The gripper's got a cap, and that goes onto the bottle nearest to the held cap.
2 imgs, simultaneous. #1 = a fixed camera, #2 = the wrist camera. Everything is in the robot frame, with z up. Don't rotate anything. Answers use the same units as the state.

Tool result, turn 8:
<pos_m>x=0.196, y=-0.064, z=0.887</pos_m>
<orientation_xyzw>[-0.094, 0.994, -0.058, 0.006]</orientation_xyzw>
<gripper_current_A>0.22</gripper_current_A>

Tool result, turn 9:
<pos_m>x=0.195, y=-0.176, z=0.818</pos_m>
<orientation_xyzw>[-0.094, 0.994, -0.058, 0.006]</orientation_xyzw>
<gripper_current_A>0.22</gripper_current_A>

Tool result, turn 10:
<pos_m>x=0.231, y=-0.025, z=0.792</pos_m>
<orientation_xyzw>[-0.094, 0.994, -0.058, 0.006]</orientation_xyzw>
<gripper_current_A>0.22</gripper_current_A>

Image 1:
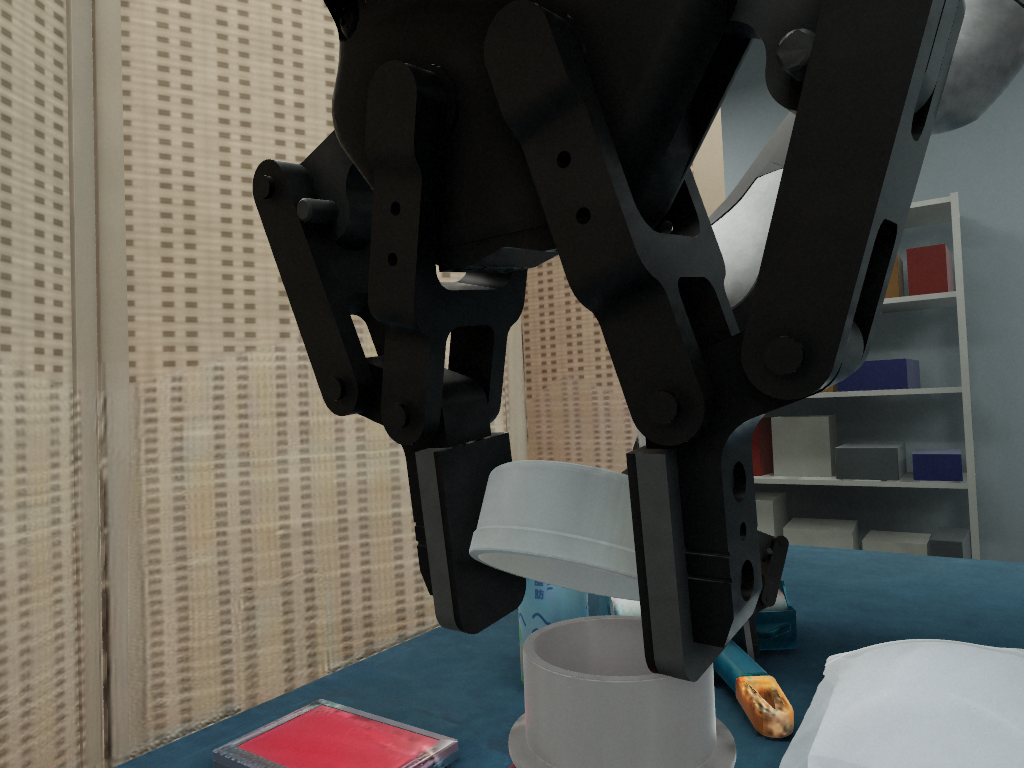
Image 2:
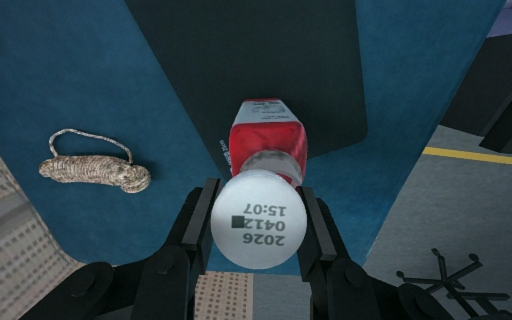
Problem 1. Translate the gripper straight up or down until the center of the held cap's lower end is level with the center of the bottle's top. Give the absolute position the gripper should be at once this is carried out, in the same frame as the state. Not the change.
x=0.231, y=-0.025, z=0.781
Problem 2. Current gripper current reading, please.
0.22 A
